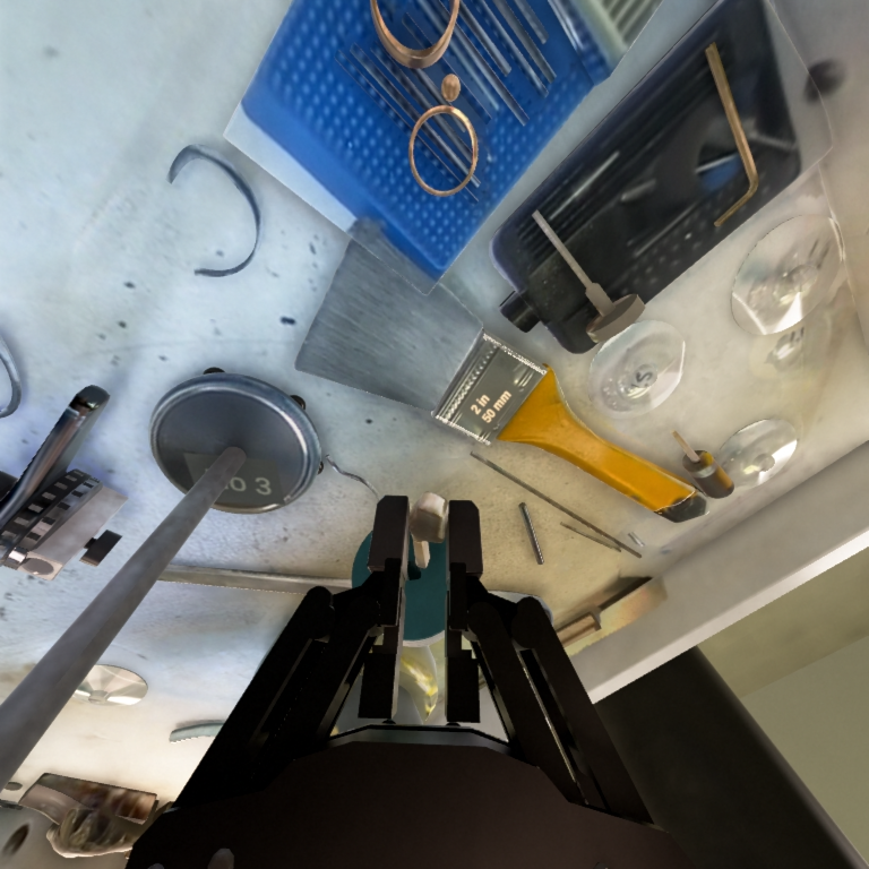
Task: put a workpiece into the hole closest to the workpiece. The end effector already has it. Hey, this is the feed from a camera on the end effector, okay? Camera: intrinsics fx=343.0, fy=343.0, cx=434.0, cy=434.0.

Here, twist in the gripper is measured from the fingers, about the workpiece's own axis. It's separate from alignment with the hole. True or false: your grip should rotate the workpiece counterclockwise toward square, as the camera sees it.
True
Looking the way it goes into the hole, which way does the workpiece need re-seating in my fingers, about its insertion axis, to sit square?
Counterclockwise
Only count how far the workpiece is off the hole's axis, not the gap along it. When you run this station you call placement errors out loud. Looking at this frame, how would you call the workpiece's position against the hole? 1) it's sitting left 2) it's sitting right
2
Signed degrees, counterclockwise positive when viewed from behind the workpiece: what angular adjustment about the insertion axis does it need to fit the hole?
+24
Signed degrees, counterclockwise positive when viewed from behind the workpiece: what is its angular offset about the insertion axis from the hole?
-24
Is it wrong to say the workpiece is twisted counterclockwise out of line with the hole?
Yes
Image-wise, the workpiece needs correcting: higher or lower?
Lower
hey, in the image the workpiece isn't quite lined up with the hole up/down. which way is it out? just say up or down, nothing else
up
